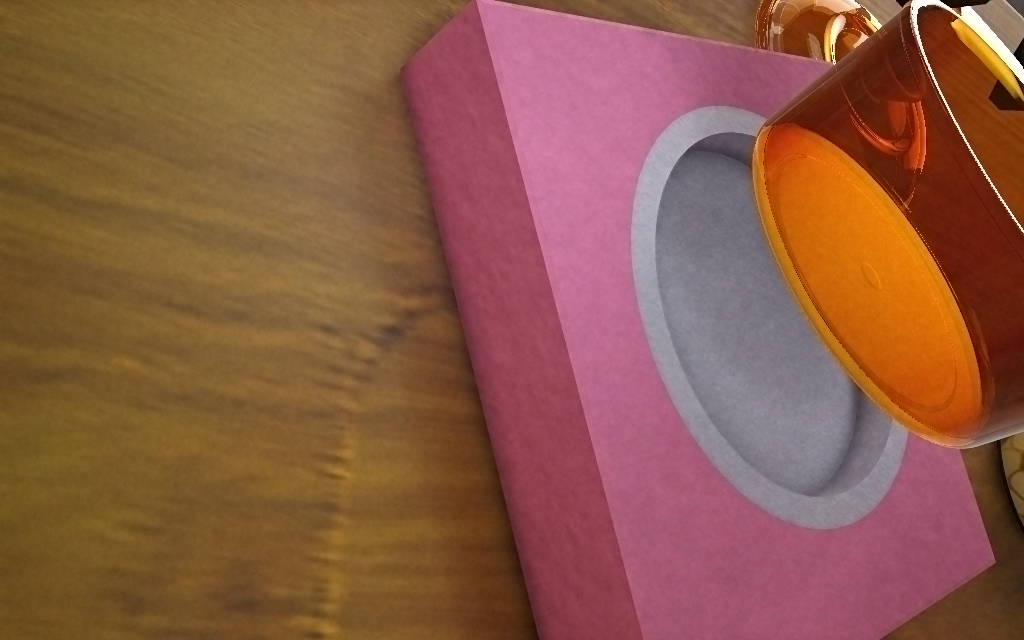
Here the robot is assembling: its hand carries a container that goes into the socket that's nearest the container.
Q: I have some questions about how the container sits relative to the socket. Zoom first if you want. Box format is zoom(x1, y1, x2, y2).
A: zoom(414, 30, 1024, 640)
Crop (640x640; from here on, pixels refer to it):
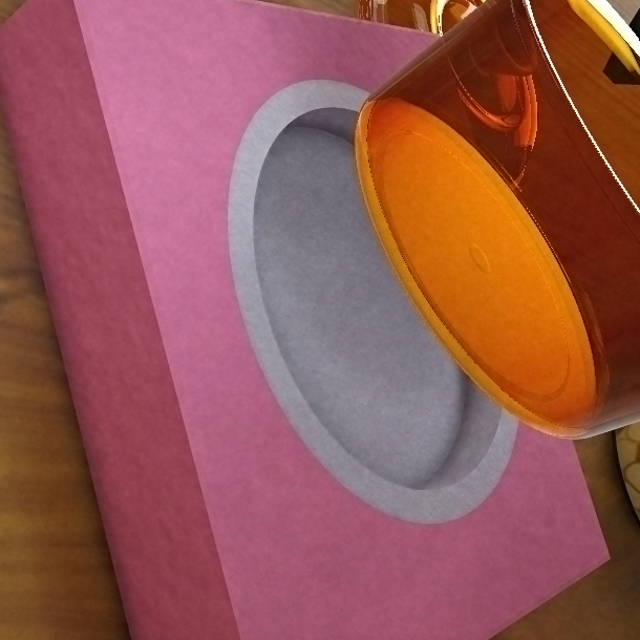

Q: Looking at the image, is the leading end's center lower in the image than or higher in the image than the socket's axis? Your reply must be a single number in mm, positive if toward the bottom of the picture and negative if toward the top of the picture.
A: -1

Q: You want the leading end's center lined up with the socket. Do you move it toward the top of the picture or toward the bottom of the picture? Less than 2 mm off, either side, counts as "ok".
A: ok

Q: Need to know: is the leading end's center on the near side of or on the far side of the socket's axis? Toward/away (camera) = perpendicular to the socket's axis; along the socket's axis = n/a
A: far side

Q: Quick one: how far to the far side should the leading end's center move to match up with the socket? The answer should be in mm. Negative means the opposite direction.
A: -7

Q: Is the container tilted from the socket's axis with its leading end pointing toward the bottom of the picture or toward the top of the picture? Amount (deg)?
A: down, 10 degrees

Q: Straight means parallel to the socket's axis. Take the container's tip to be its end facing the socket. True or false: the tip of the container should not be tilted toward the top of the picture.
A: False

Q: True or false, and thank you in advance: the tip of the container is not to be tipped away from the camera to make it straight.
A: False

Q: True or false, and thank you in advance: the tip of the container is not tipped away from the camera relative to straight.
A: True
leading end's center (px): (477,258)
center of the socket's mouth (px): (392,290)
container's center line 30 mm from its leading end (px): (619,180)
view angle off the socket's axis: 58 degrees
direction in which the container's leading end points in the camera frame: [-0.62, 0.45, 0.64]
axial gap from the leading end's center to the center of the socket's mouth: 17 mm
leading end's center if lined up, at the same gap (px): (462,266)
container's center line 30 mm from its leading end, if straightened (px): (626,208)
